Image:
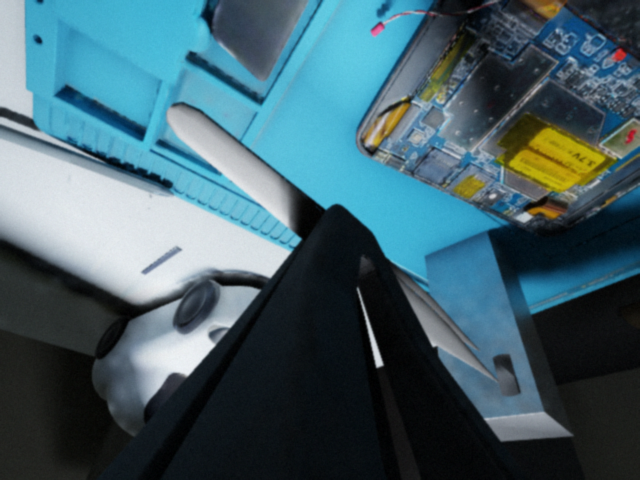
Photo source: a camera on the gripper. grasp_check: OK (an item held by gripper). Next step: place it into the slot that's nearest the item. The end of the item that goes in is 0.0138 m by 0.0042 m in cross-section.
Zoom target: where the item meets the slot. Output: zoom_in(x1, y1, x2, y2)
zoom_in(420, 300, 570, 450)
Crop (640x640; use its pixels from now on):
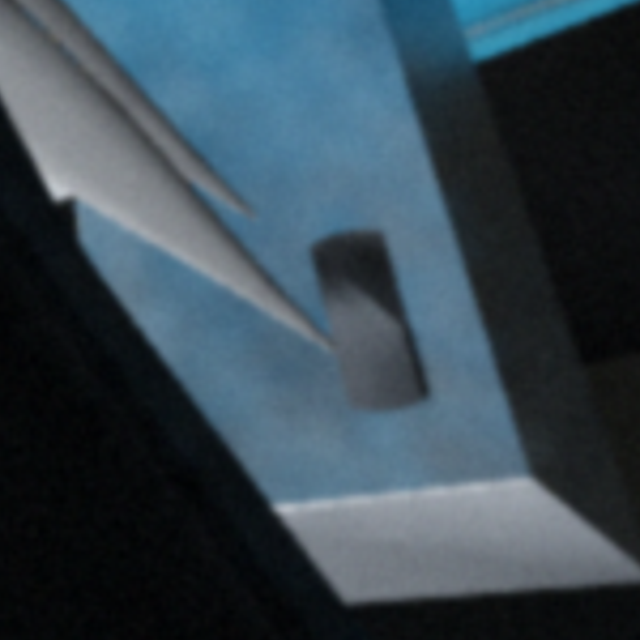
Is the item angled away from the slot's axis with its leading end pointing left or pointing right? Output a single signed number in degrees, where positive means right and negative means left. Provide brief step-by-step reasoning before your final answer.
Leading end at (294, 281)
30 mm back along its center line: (134, 153)
If it were straight, that would be at (133, 150)
The difference has a component of 0.2 px left
At about 12.52 px/mm, that's 0.2 / 12.52 = 0.0 mm
Its rear end leans asin(0.0 / 30) = 0° that way
Answer: 0
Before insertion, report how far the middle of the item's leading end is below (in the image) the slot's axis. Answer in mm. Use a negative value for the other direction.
0.3
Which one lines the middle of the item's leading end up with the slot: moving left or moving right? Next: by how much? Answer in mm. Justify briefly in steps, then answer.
Leading end at (294, 281), slot at (366, 317)
Gap along the axis ≈ 12.1 mm
Pushed straight in, it lands at (349, 326)
Its miss has a component of 19.0 px left
Scale that way ≈ 11.1 px/mm
Offset = 19.0 / 11.1 = 1.7 mm
Answer: right, 1.7 mm
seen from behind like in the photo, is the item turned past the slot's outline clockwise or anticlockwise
anticlockwise
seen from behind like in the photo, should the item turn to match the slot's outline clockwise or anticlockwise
clockwise
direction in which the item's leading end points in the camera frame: [0.68, 0.53, 0.52]
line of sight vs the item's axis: 27°
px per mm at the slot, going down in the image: 11.3
